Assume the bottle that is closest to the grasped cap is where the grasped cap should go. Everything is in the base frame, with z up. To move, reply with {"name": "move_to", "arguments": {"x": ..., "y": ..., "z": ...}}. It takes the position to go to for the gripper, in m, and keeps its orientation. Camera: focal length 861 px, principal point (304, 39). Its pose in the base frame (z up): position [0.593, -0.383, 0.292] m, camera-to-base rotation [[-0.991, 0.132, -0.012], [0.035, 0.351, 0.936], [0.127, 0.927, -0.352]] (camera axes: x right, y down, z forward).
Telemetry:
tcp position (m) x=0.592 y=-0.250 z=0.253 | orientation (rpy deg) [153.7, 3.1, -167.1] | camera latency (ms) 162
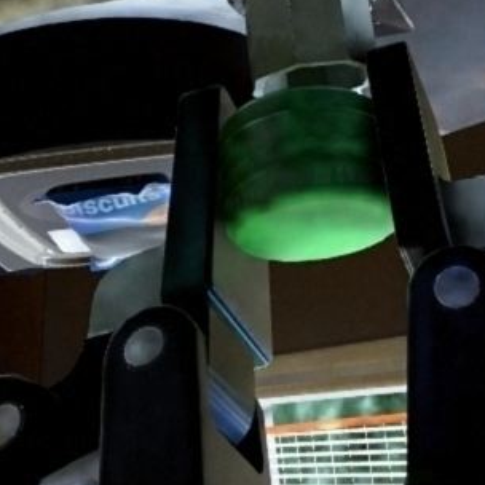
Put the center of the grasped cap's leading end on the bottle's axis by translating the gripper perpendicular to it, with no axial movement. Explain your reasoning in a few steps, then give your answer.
Now at x=0.592 y=-0.250 z=0.253
Move by x=-0.003 y=0.003 z=0.000
x: 0.592 - 0.003 = 0.589
y: -0.250 + 0.003 = -0.247
z: 0.253 + 0.000 = 0.253
Answer: {"name": "move_to", "arguments": {"x": 0.589, "y": -0.247, "z": 0.253}}

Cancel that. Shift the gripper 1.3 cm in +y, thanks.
{"name": "move_to", "arguments": {"x": 0.592, "y": -0.237, "z": 0.253}}
